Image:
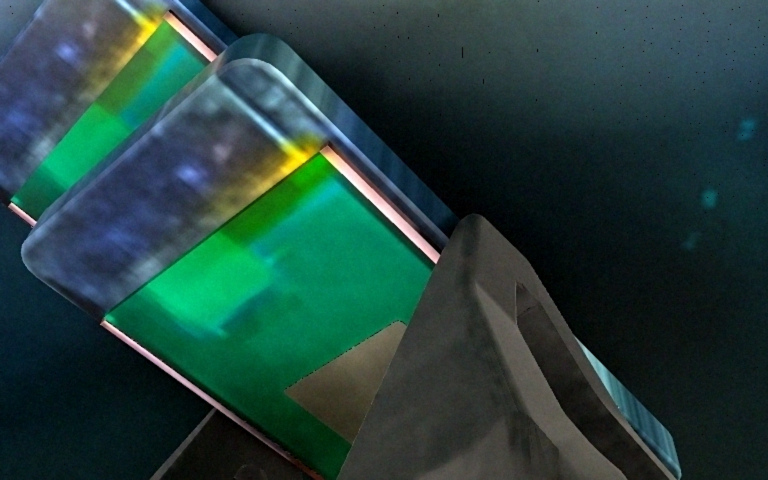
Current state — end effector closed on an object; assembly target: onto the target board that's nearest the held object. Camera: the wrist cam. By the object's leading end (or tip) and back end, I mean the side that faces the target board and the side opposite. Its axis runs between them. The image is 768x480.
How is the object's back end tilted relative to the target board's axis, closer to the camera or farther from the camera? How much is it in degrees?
10° farther

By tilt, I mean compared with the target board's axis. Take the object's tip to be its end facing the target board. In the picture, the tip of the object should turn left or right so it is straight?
right

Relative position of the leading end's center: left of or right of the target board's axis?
Right

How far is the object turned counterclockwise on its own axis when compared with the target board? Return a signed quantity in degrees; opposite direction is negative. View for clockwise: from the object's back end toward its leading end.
-5

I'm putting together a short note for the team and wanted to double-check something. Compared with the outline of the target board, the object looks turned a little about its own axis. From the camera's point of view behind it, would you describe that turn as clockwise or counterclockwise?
Clockwise
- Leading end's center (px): (381, 329)
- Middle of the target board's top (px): (257, 261)
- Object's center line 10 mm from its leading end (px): (378, 370)
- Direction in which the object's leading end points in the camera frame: [0.06, -0.61, 0.79]
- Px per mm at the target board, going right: 5.2
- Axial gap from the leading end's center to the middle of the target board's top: 15 mm
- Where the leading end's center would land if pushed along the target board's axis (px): (386, 288)
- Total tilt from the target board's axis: 11°
